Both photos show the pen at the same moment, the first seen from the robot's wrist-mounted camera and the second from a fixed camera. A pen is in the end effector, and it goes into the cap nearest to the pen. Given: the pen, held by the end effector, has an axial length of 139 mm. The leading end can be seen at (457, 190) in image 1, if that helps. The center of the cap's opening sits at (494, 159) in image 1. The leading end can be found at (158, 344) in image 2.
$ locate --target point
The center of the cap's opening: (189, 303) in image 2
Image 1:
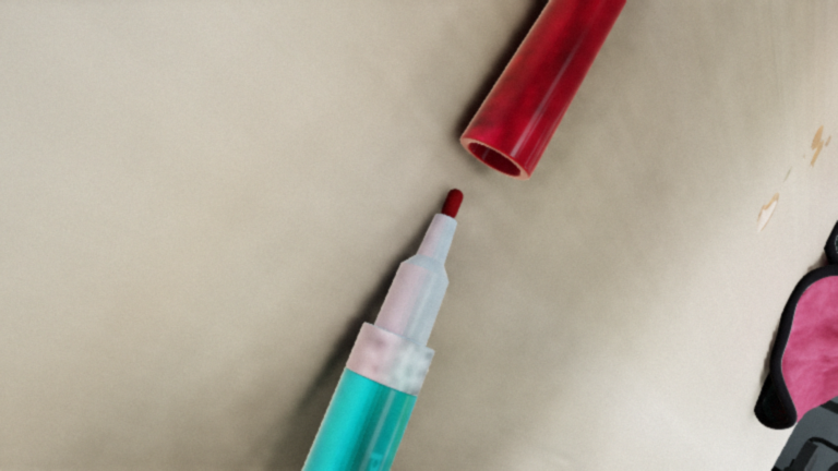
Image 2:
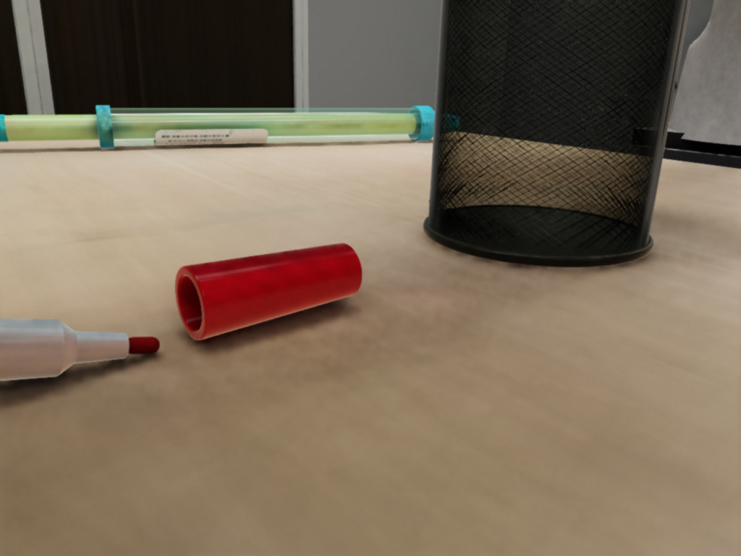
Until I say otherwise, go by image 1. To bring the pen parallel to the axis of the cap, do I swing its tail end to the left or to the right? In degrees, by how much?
Left, 9°
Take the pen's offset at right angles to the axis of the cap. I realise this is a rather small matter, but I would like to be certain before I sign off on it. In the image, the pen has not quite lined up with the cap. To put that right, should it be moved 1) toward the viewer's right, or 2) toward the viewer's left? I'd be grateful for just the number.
1
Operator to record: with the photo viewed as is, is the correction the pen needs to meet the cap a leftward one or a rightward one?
Rightward
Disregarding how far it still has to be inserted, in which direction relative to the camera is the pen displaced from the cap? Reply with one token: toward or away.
away
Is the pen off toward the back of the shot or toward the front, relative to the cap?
Toward the back
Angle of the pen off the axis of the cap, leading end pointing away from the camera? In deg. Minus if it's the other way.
10
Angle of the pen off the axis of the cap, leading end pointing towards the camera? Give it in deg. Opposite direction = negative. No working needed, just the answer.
-10
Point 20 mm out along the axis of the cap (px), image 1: (445, 241)
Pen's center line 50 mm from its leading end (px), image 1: (369, 410)
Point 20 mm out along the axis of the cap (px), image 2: (94, 324)
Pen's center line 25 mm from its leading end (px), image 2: (27, 348)
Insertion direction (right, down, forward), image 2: [0.78, -0.19, 0.59]
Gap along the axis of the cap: 8.3 mm
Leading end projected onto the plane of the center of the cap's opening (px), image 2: (195, 335)
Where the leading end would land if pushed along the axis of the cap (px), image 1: (477, 158)
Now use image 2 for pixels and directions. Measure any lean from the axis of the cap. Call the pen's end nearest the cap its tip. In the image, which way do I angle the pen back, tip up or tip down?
Tip up
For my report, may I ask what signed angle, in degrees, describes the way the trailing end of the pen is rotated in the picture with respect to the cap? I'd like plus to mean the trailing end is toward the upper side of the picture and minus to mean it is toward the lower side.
+12°
